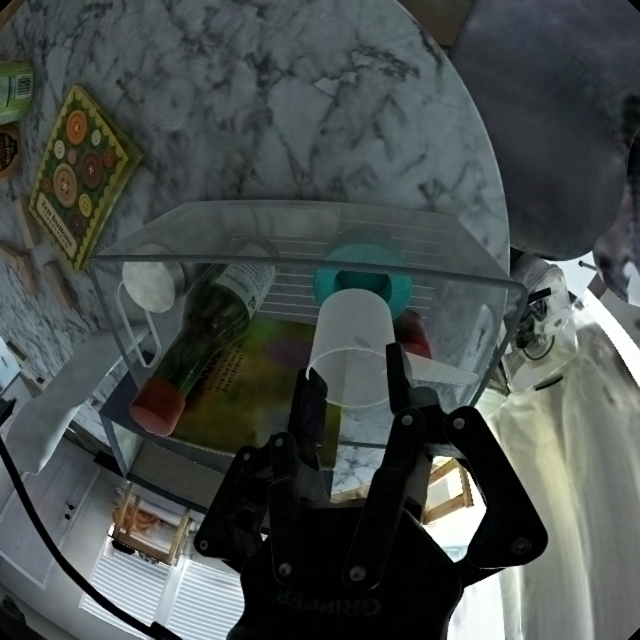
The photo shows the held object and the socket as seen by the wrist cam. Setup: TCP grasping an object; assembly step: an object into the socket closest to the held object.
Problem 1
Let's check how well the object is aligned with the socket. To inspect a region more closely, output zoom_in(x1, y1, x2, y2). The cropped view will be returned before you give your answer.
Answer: zoom_in(210, 200, 470, 460)
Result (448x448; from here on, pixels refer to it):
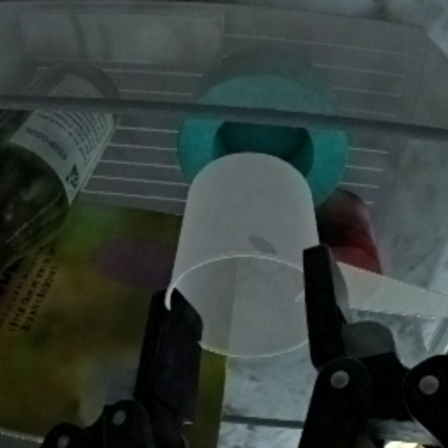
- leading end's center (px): (250, 202)
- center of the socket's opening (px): (262, 154)
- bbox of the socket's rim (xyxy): [211, 107, 313, 197]
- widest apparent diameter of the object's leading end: 124 px
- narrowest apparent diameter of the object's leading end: 96 px
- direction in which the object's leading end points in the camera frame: [0.11, -0.64, 0.76]
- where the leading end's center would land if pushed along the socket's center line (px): (255, 128)
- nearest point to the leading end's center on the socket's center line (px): (258, 233)

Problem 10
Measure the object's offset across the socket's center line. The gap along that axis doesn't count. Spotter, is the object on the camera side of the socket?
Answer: Yes

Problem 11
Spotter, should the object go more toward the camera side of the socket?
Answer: No

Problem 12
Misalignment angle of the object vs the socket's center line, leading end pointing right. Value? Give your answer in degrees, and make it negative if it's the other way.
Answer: -2

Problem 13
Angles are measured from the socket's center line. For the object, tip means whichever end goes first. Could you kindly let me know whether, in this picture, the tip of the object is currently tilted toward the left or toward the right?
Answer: The tip is tilted toward the left.

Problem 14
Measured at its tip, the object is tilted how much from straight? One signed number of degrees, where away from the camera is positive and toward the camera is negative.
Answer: -4°

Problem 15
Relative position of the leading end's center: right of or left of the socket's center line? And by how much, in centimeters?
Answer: left, 0.4 cm

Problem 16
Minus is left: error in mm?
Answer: -4 mm
